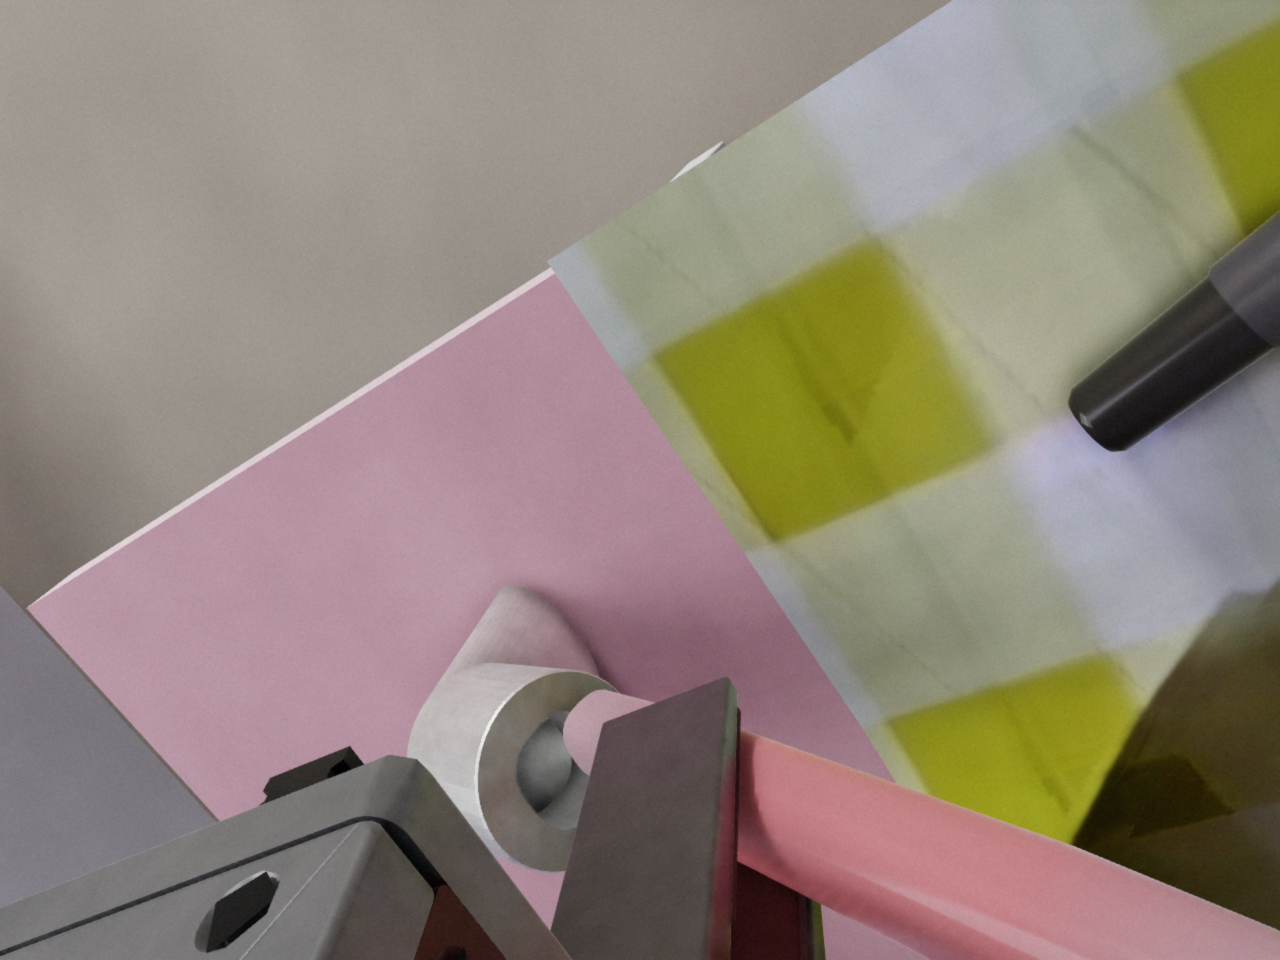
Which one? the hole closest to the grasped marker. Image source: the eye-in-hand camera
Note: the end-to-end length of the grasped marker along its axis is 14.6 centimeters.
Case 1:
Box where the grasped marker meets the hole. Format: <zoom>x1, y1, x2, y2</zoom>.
<zoom>410, 450, 860, 900</zoom>
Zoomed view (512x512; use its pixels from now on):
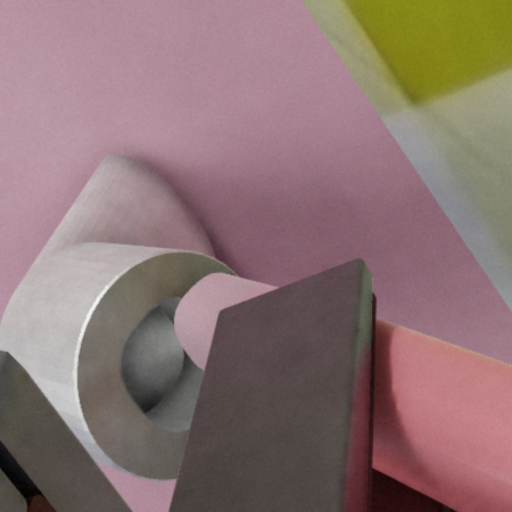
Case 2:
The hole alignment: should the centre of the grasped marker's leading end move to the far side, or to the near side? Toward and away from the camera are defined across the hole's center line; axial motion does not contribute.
Far side
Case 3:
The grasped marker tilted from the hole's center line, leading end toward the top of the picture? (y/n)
Yes
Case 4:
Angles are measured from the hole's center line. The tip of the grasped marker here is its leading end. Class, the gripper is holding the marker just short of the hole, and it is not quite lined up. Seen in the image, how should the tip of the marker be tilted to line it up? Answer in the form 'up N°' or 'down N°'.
down 7°
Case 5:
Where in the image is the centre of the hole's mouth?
[176, 364]
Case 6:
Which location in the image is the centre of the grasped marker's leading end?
[212, 321]
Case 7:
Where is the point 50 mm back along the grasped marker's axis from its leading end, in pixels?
[409, 405]
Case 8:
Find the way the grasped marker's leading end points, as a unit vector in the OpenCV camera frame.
[-0.55, -0.03, 0.84]
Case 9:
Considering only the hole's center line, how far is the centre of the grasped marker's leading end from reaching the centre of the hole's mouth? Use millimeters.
18.8 mm
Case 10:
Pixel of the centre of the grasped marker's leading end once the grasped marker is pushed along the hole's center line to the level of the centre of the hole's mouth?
[154, 311]
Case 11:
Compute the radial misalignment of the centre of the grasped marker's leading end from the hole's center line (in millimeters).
10.6 mm
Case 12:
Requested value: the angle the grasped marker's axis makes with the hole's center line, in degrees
7 degrees
